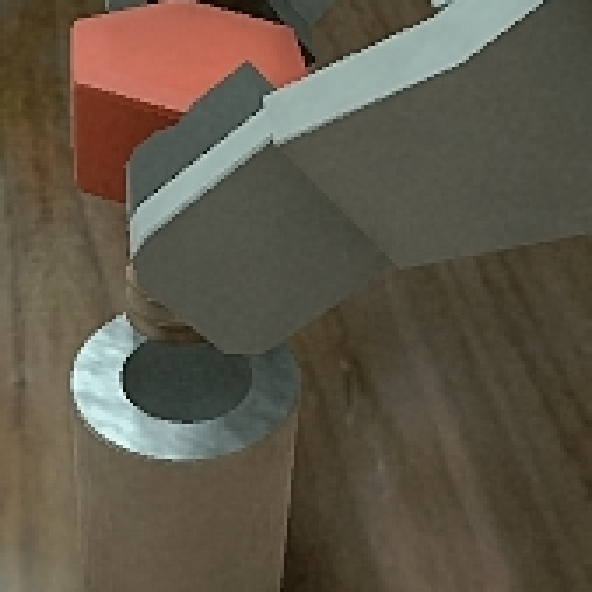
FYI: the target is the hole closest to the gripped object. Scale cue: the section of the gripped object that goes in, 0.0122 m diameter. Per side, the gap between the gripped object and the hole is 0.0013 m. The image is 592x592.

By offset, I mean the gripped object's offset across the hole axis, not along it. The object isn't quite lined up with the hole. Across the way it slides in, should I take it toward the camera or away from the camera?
toward
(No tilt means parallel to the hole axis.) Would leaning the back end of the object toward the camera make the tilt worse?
No
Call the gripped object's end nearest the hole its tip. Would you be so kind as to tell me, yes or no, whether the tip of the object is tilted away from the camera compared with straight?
No
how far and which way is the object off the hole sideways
0.9 mm left
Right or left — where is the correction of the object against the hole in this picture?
Right
